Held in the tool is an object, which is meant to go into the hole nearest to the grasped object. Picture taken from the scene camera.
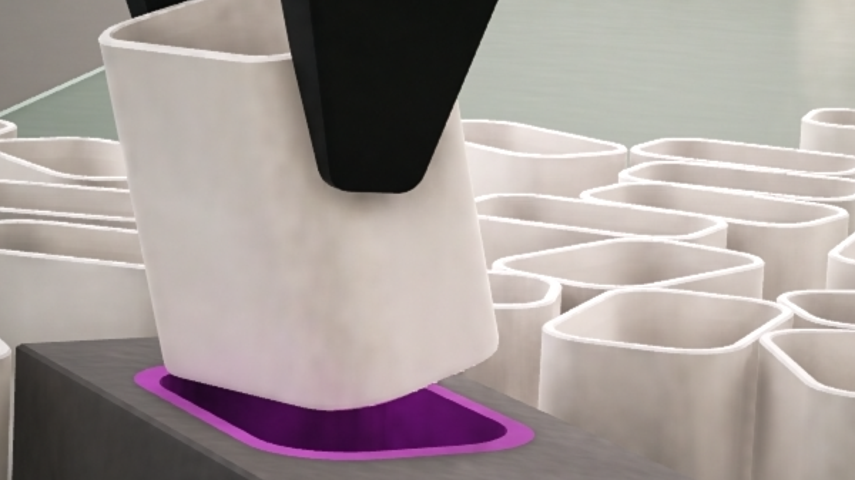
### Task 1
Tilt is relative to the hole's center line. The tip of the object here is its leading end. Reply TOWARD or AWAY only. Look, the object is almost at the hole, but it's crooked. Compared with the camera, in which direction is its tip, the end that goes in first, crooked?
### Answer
AWAY
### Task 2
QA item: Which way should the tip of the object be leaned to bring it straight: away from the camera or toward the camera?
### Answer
The tip should be leaned 6° toward the camera.
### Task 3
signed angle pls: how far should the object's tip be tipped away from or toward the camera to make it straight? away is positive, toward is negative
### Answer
-6°
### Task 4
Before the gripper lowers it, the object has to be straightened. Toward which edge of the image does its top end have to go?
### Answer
Right
